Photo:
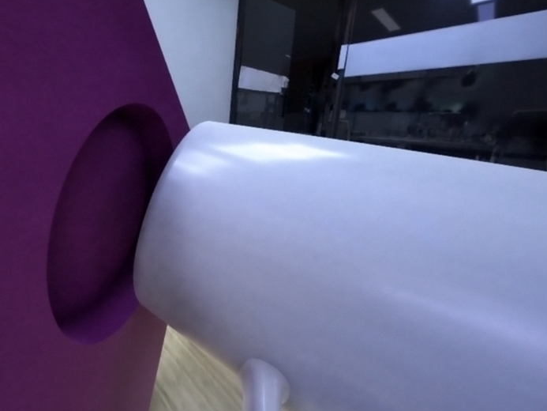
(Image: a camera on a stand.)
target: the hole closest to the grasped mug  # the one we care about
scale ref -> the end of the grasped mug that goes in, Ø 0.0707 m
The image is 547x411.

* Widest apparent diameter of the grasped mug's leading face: 186 px
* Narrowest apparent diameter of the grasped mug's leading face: 55 px

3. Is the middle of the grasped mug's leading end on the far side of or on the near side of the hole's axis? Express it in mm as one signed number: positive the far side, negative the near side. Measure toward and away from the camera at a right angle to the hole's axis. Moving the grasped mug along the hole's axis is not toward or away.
17.1

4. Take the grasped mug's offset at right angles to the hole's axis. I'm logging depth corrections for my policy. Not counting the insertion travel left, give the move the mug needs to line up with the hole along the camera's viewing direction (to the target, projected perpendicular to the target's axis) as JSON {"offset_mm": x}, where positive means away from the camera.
{"offset_mm": -17.1}
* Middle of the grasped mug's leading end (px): [181, 206]
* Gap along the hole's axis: 9.5 mm
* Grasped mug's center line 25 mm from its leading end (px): [246, 233]
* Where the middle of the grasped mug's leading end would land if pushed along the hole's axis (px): [159, 202]

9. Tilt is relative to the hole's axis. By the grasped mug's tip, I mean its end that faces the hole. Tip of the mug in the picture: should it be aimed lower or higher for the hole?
lower

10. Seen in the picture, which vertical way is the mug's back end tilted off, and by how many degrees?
Down, 11°
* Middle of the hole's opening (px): [137, 213]
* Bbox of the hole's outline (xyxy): [46, 103, 175, 344]
